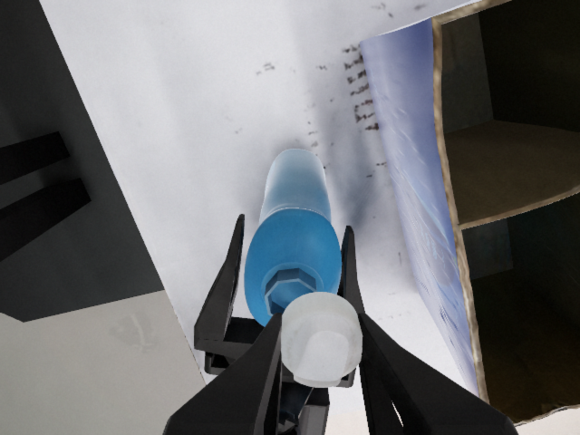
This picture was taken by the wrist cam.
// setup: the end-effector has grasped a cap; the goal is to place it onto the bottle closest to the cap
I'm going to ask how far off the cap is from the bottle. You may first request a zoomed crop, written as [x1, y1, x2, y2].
[220, 210, 410, 400]
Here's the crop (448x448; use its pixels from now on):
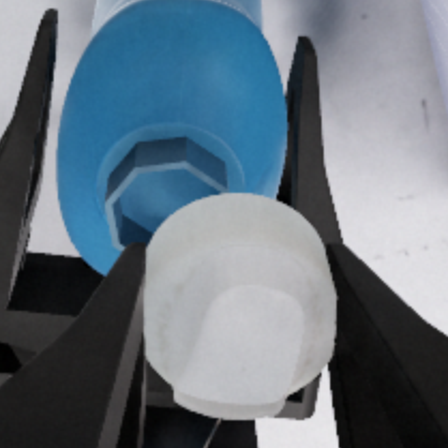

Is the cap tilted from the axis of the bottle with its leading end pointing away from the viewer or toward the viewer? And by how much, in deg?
Toward, 1 degree

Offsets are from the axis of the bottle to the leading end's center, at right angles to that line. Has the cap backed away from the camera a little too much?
No

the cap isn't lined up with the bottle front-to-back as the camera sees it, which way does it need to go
back, away from the camera
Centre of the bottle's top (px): (169, 218)
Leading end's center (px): (235, 272)
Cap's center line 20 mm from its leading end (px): (241, 354)
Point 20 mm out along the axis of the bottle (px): (167, 279)
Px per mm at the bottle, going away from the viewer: 4.3
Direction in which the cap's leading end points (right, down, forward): [0.02, -0.38, 0.93]
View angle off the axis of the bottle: 33 degrees
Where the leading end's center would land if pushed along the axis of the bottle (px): (228, 189)
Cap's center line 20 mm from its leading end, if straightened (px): (241, 352)
